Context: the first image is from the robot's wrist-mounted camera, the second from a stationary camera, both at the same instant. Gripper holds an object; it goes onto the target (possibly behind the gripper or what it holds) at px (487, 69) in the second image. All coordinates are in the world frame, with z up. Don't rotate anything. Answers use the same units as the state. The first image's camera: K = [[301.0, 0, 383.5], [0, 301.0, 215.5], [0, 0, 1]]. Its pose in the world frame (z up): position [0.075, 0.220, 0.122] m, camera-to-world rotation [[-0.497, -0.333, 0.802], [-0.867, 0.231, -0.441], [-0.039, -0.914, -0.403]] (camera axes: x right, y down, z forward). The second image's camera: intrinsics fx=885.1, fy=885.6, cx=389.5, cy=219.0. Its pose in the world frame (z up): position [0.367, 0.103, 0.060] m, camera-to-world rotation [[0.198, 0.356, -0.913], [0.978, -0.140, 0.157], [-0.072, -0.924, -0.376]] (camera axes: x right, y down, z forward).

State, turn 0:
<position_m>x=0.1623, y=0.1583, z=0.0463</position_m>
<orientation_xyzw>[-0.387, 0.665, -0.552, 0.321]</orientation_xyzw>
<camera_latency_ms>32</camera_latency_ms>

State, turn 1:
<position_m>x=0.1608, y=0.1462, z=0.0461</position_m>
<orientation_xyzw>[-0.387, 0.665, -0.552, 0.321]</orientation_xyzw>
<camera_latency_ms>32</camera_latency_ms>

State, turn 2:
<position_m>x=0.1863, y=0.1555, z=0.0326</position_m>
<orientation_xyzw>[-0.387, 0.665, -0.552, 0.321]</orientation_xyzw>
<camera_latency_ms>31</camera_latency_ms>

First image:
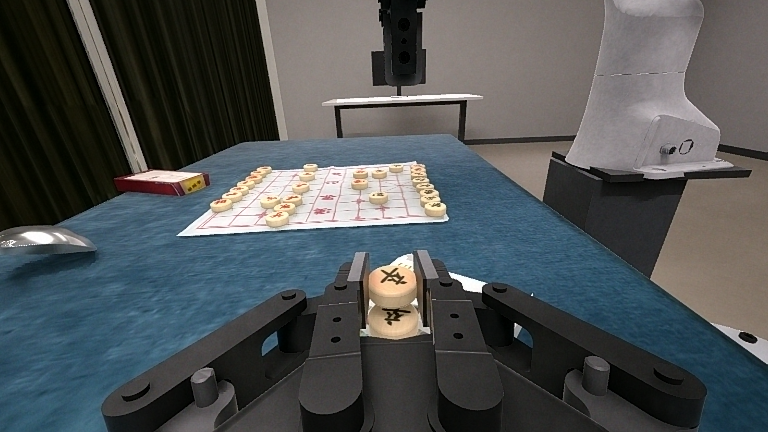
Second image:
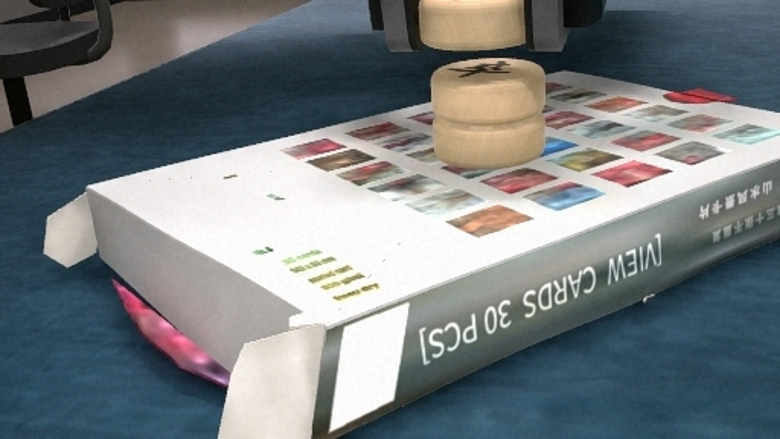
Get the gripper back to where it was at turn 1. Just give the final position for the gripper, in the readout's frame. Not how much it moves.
x=0.1608, y=0.1462, z=0.0461
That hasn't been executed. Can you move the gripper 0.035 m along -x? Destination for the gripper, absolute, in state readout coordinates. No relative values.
x=0.1513, y=0.1555, z=0.0326
